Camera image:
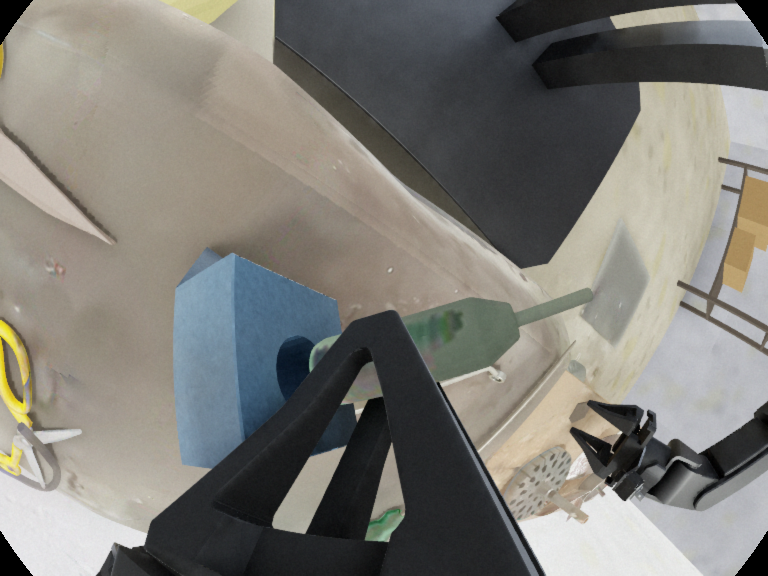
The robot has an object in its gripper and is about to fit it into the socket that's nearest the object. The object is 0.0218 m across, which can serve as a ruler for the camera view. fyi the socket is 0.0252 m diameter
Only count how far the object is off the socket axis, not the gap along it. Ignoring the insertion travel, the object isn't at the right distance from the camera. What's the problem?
It's too far from the camera.
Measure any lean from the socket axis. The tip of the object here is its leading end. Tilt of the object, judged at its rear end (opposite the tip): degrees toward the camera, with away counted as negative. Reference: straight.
-1.6°
